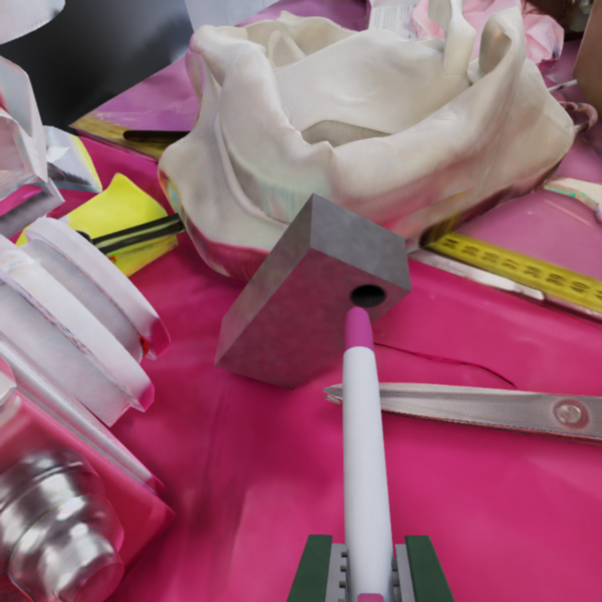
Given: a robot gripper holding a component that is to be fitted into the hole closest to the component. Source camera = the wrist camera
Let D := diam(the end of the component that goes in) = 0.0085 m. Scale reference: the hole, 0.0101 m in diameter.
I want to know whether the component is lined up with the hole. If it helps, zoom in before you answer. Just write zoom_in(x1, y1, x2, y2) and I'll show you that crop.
zoom_in(270, 250, 450, 430)
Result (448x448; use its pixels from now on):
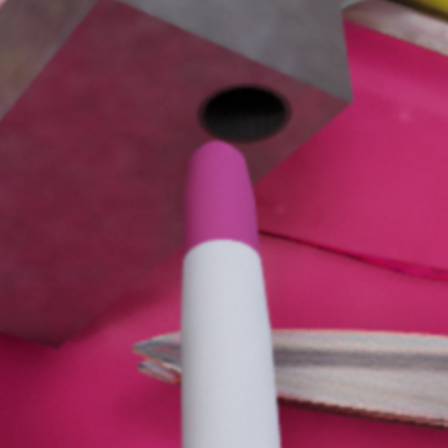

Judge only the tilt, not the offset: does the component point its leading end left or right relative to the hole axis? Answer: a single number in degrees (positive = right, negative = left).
-1

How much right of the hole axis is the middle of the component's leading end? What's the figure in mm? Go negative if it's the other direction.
-3.6

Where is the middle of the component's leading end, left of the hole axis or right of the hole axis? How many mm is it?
Left, 3.6 mm

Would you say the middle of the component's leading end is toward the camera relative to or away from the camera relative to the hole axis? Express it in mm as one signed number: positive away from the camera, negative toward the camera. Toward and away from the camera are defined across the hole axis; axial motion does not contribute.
-1.9

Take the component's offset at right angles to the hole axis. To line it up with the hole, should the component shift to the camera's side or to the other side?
the other side

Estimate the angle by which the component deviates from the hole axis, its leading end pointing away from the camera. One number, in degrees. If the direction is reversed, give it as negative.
7

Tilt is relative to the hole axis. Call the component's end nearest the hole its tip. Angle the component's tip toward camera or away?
toward

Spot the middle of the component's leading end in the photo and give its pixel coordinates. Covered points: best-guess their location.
(215, 152)

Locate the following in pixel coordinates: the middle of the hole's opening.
(244, 114)

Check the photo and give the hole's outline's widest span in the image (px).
83 px

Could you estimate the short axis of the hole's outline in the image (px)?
52 px

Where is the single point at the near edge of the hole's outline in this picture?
(243, 87)

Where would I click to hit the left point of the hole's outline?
(203, 116)

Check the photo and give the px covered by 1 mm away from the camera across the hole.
5.2

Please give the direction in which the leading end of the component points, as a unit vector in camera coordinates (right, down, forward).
[0.05, -0.70, 0.72]

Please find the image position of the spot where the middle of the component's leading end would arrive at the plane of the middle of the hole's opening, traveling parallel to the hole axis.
(214, 106)
